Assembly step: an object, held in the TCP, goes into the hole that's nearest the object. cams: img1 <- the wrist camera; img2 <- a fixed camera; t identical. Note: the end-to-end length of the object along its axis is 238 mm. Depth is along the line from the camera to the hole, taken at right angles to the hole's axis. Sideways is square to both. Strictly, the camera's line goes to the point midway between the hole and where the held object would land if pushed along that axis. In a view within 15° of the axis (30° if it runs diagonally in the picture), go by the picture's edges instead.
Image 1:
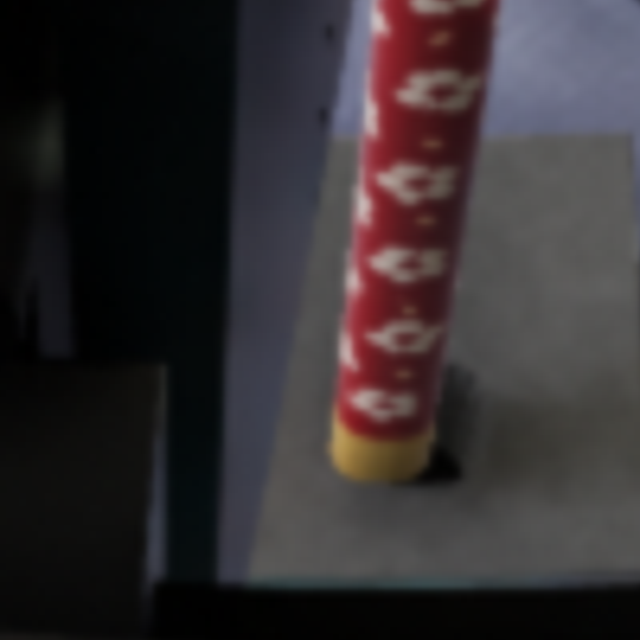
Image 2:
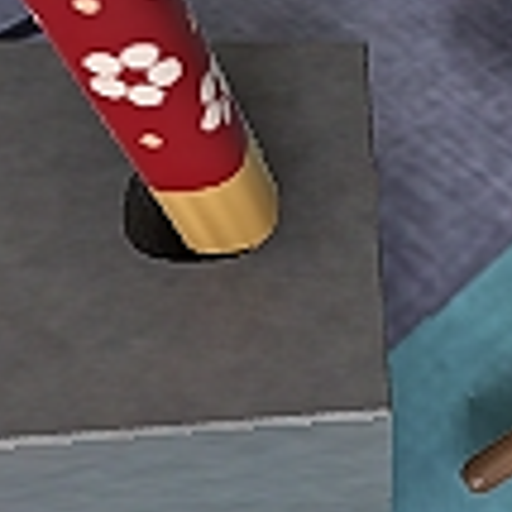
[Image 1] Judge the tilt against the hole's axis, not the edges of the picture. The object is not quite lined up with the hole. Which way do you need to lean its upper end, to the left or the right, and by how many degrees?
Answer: To the right, 2°
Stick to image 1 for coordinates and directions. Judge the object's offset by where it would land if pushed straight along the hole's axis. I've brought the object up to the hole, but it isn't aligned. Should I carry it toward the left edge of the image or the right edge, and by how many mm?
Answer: The right edge, 2.3 mm
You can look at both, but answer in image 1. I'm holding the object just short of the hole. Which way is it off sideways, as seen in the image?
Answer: Left.
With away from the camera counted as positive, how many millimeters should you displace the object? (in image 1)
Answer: 3.5 mm
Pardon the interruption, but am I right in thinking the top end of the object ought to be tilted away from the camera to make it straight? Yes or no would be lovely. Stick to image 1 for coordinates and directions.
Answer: No
